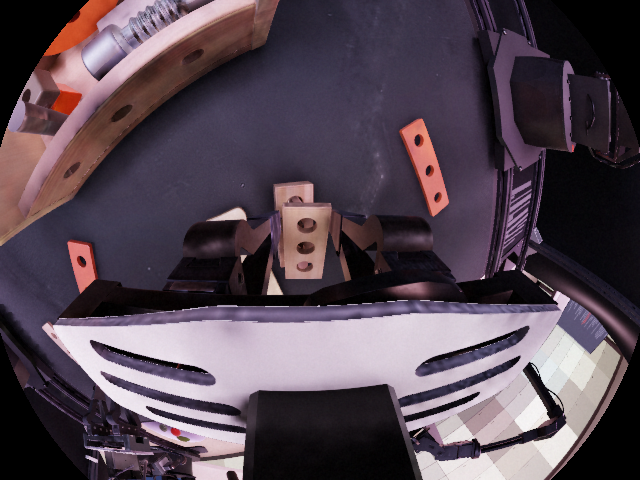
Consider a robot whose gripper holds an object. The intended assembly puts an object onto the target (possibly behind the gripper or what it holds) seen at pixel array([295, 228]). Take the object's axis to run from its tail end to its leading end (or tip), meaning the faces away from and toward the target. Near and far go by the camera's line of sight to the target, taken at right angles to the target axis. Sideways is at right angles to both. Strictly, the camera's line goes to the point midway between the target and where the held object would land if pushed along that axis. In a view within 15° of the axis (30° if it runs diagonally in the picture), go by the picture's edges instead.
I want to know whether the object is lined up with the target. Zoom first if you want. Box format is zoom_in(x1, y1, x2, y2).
zoom_in(190, 140, 360, 310)
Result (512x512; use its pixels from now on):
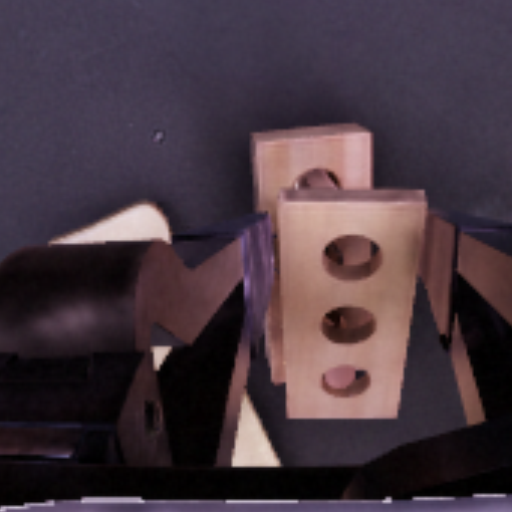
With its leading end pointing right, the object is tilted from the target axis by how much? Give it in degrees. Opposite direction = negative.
+19
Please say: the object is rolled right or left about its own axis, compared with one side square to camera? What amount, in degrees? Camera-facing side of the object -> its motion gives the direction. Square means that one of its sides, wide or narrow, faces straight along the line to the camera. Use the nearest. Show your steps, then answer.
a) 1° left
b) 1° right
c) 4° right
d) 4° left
Across its leading end, its midline runs from (283, 312) to (407, 311)
Square to the camera, that would run from (283, 315) to (407, 308)
So it's rolled about 4° right
Answer: c
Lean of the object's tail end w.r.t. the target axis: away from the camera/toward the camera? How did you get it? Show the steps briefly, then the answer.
Leading end at (345, 311)
10 mm back along its center line: (347, 344)
If it were straight, that would be at (357, 332)
The difference has a component of 6.7 px away from the camera
At about 3.82 px/mm, that's 6.7 / 3.82 = 1.8 mm
Its tail end leans asin(1.8 / 10) = 10° that way, so its leading end points toward the camera
Answer: away
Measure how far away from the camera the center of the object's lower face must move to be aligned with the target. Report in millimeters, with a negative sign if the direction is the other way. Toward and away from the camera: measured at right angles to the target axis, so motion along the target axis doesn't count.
-0.5
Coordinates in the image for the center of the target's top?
(319, 265)
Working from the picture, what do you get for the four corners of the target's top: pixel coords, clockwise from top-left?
(255, 140), (372, 131), (373, 369), (273, 385)
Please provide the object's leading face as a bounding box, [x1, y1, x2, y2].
[278, 187, 423, 403]
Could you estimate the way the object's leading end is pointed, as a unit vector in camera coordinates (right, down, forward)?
[-0.08, -0.70, 0.71]
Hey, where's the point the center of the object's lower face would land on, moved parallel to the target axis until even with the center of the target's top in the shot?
(319, 267)
